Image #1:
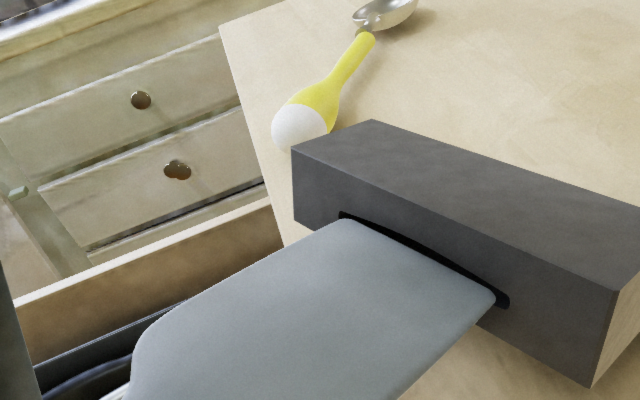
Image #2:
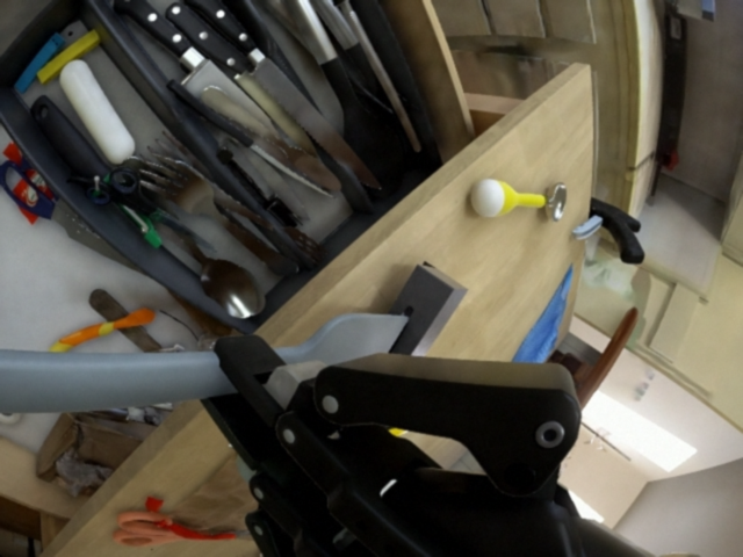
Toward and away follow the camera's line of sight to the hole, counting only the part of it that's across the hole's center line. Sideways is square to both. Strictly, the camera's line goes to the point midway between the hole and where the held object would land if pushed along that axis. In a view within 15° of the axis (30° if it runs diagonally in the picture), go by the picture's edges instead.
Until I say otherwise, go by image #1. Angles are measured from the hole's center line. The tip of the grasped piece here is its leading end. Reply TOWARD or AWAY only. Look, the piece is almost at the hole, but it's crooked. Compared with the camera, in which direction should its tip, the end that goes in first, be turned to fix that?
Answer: AWAY
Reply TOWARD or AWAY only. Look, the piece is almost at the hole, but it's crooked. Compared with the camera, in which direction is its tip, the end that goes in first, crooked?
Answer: TOWARD
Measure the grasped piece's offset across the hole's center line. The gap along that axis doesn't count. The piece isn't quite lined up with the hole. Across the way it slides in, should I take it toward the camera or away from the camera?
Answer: away
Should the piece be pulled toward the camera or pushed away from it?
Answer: pushed
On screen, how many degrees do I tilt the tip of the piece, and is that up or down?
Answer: 4°, down
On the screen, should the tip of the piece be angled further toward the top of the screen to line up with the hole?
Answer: No
